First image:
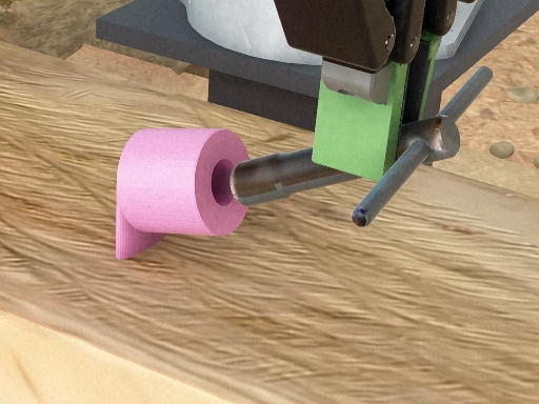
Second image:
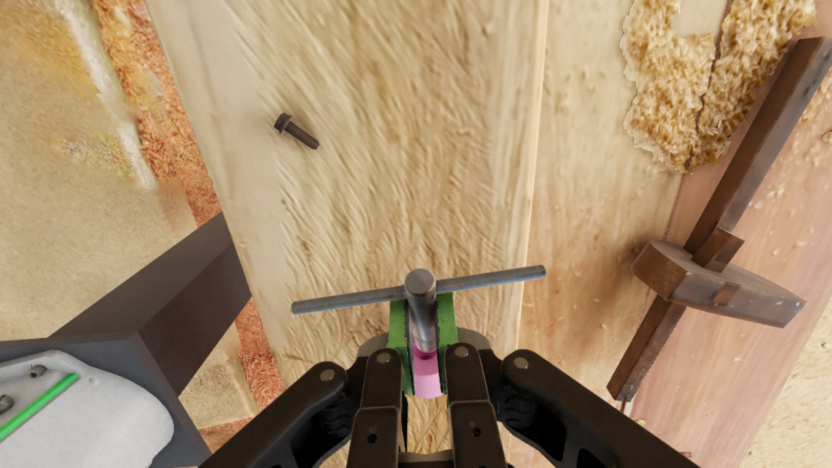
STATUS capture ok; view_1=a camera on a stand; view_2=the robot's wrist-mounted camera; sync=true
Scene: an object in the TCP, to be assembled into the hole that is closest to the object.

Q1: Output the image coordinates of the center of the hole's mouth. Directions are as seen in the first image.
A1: (224, 182)
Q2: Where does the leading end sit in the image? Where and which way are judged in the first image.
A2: (242, 184)
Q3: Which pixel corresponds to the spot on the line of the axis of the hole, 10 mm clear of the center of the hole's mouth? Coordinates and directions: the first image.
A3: (250, 183)
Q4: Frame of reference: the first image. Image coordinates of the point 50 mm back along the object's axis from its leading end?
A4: (372, 153)
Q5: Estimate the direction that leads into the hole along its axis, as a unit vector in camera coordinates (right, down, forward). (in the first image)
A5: [-0.85, -0.03, 0.52]
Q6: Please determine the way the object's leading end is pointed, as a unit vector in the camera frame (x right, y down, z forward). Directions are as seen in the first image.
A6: [-0.79, 0.18, 0.59]
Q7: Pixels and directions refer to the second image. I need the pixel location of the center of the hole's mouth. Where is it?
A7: (425, 347)
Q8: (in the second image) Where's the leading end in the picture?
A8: (427, 340)
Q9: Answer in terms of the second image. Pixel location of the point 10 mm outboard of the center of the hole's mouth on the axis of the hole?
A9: (424, 339)
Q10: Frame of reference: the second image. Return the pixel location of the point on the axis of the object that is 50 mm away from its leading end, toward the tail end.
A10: (423, 307)
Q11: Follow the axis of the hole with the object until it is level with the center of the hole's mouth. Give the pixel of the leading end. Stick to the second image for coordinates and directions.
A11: (428, 347)
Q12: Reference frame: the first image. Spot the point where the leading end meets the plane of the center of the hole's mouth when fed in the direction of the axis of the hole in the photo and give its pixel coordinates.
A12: (221, 184)
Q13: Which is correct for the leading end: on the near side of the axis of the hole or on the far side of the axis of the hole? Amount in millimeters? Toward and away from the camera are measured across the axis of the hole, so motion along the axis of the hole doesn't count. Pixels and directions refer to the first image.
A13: near side, 1.7 mm
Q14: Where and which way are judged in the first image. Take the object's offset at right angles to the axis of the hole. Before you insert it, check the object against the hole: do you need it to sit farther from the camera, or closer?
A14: Farther
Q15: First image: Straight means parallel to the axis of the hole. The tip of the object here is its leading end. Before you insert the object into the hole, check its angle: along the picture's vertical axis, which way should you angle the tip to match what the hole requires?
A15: Up
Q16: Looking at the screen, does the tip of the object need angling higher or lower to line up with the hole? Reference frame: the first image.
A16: Higher
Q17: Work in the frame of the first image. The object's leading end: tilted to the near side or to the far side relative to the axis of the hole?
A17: far side
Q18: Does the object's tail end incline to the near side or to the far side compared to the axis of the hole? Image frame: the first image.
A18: near side
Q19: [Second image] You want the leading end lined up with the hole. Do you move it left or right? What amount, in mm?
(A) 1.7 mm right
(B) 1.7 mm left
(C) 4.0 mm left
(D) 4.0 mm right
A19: B
